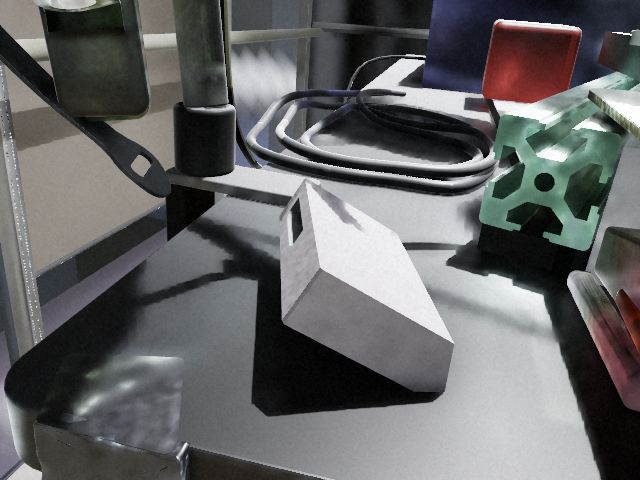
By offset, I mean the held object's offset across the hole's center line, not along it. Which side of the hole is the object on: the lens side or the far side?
the far side
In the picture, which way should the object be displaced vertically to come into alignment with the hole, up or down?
Up
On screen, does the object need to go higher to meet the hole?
Yes
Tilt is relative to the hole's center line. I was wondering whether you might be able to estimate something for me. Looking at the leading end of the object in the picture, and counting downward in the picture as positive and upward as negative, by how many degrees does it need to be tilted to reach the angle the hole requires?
-14°
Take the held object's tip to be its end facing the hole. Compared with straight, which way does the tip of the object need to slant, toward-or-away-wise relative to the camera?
Toward the camera
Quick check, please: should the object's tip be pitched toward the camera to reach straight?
Yes
